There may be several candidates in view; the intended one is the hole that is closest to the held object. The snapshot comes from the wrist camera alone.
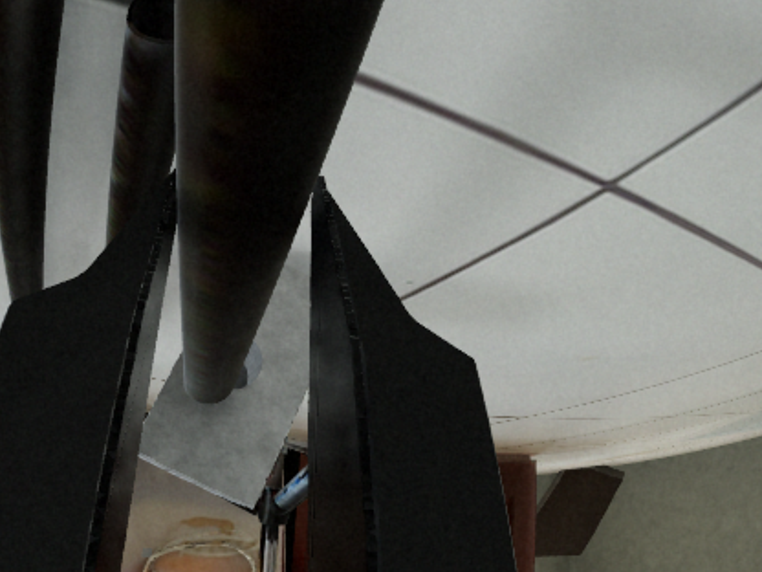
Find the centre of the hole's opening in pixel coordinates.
(231, 360)
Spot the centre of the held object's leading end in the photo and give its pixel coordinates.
(209, 380)
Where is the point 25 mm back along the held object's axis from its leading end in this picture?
(211, 365)
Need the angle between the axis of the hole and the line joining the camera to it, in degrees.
13.8
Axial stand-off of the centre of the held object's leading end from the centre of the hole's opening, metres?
Can't tell exactly from nearly end-on: probably 0.0000 to 0.0080 m. A look from the side would settle it.
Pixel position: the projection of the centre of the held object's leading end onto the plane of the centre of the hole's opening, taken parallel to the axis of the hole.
(208, 381)
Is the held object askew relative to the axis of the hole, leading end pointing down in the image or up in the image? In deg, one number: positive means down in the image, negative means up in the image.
1.0
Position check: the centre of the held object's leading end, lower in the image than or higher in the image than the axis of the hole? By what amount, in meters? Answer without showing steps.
0.0081 m lower
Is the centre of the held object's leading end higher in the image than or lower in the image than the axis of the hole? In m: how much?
0.0081 m lower
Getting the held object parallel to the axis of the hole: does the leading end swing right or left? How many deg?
3.5° left
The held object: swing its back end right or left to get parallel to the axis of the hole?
Right
